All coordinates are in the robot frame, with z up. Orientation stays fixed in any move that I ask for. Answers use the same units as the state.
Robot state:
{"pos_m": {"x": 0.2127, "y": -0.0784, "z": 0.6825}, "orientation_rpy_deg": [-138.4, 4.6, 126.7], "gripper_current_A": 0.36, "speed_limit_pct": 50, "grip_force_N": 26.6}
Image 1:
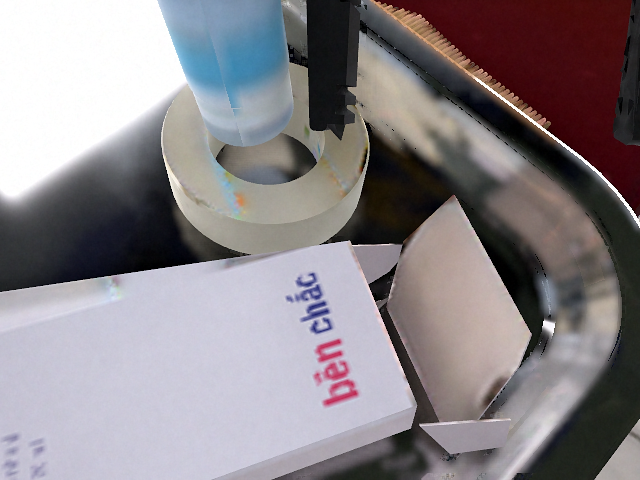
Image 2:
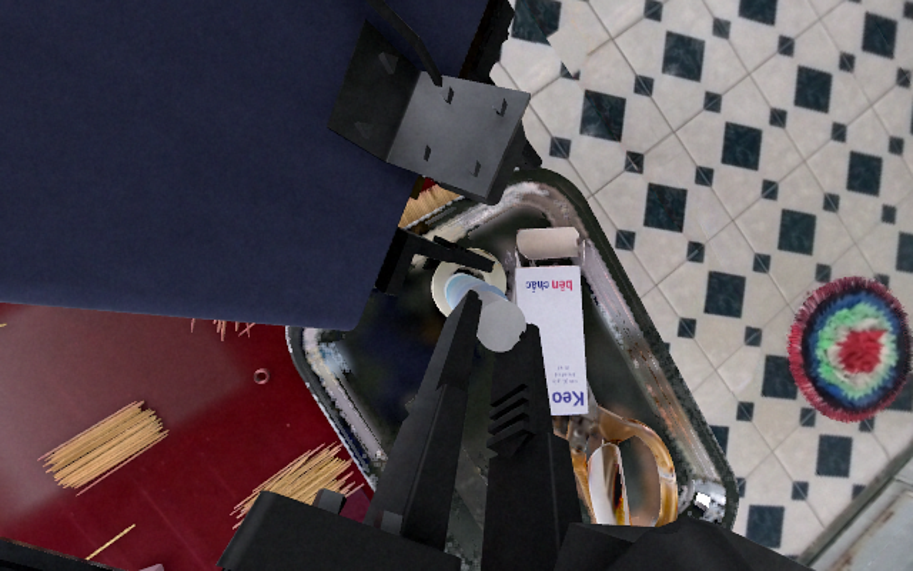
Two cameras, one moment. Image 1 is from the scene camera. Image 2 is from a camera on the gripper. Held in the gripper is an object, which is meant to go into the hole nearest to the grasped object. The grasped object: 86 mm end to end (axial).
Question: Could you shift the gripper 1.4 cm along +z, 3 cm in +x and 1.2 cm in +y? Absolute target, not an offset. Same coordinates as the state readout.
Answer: {"x": 0.2427, "y": -0.0664, "z": 0.6965}

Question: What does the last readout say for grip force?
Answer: 26.6 N
